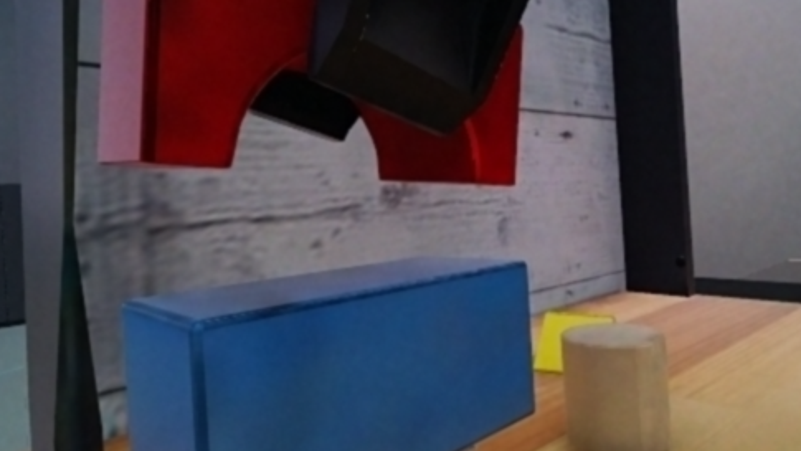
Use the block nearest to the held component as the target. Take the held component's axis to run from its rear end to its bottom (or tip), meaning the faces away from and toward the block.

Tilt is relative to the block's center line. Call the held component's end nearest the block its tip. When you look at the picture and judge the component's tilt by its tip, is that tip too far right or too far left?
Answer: The tip is too far left.
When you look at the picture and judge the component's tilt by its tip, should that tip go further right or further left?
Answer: The tip should go further right.
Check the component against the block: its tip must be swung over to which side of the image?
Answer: Right
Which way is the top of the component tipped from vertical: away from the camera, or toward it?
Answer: toward
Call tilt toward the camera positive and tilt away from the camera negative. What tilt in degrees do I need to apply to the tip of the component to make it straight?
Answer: +2.5°
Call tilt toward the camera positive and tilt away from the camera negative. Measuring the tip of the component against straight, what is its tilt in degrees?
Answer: -2.5°
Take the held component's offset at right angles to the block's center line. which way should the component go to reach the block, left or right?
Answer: right
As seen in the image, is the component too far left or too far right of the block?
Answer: Too far left
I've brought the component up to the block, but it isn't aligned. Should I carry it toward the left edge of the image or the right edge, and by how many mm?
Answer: The right edge, 2.4 mm
